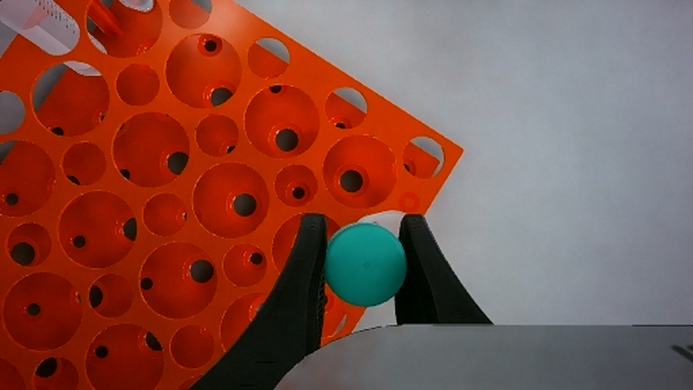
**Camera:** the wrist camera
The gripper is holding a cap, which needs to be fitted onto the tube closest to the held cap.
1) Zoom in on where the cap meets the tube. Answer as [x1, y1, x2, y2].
[240, 180, 440, 380]
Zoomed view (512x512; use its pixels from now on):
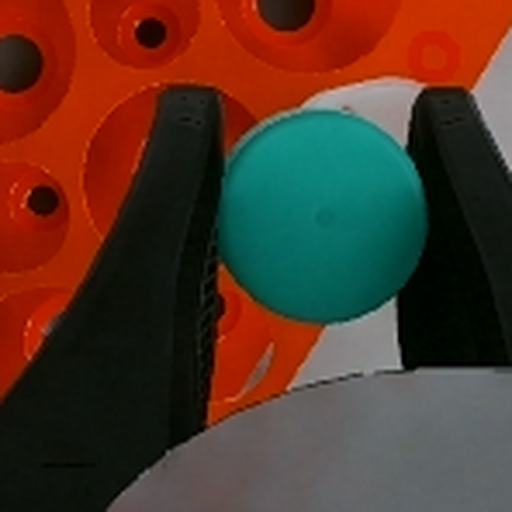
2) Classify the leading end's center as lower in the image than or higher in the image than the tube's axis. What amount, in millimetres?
5.7 mm lower
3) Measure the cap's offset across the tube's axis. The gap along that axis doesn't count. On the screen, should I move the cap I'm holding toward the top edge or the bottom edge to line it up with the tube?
top
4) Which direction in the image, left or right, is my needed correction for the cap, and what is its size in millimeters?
Right, 10.3 mm
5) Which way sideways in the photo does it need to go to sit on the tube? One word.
right
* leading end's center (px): (315, 211)
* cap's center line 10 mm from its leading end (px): (322, 217)
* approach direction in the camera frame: [-0.06, 0.05, 1.00]
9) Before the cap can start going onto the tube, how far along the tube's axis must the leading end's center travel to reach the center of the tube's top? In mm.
Can't tell exactly when looking along the axis: roughly 7 to 26 mm. A look from the side would settle it.
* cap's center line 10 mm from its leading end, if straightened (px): (324, 218)
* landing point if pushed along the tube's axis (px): (302, 202)
